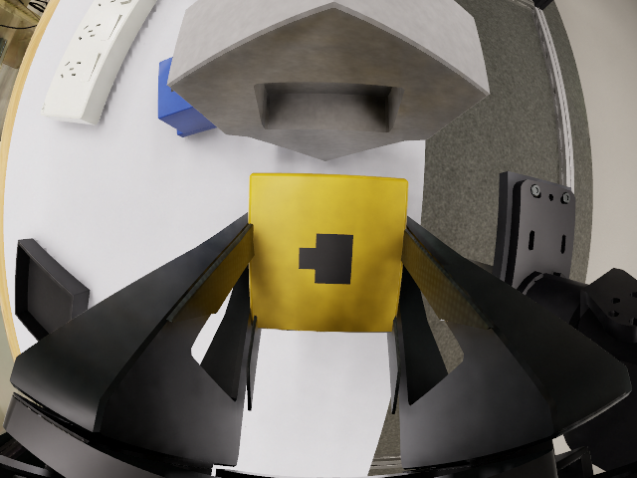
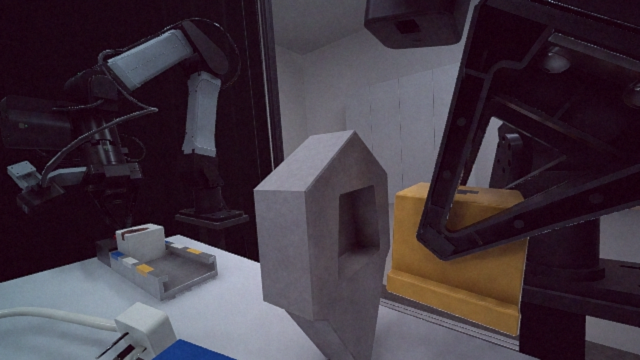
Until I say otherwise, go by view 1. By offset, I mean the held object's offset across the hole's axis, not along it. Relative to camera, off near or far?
Near
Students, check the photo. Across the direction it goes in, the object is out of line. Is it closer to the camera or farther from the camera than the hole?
Closer
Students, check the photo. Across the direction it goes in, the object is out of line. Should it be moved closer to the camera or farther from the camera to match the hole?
Farther
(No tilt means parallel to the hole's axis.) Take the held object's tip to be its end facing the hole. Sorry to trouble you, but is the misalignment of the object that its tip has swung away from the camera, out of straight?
No
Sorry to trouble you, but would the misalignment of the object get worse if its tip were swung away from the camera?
No
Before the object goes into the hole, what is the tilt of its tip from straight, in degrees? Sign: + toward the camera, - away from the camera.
+5°
